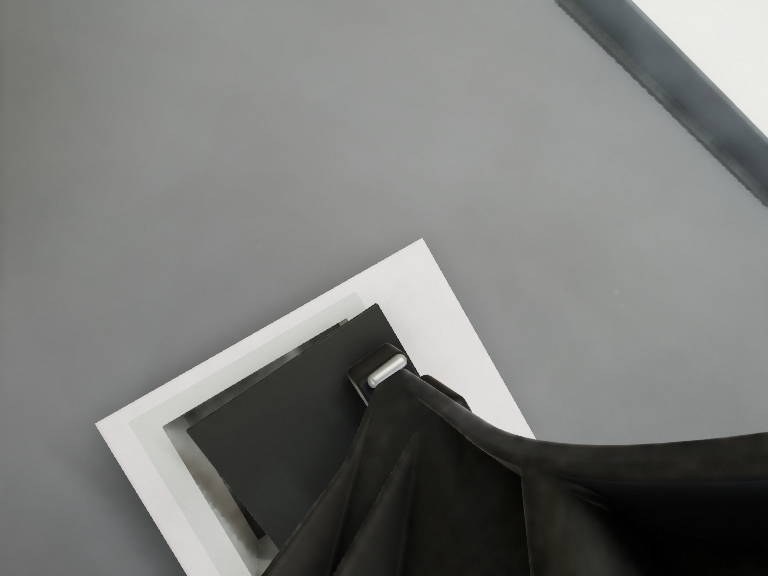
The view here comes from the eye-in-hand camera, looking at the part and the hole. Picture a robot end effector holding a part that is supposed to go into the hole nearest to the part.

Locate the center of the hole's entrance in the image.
(302, 443)
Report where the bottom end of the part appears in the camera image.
(333, 432)
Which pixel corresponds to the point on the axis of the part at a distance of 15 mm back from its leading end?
(344, 451)
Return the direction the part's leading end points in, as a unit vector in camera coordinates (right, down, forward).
[-0.33, -0.10, 0.94]
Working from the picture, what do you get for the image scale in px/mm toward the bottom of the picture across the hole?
2.8
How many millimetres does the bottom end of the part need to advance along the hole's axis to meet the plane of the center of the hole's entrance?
Hard to tell when looking along the axis: probably 5 to 24 mm. A look from the side would help.
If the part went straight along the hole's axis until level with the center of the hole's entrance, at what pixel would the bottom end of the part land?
(329, 424)
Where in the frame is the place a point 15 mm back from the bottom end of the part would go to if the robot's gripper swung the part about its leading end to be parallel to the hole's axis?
(339, 443)
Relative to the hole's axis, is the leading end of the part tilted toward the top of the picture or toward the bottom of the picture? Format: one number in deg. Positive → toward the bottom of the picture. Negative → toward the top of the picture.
-10
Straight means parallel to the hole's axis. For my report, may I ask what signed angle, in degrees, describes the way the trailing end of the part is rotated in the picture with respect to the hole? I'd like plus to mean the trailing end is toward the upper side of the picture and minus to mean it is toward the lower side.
-10°
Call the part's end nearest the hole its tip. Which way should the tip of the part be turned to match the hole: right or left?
Right
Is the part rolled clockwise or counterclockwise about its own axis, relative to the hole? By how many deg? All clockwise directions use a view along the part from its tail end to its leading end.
counterclockwise, 3°
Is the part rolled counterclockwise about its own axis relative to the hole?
yes
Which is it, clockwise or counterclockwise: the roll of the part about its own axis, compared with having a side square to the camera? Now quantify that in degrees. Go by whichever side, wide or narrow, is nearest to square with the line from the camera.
counterclockwise, 4°
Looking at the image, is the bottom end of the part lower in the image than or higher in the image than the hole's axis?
higher
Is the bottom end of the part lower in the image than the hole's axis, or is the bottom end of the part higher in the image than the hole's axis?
higher
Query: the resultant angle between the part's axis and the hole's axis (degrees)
12°
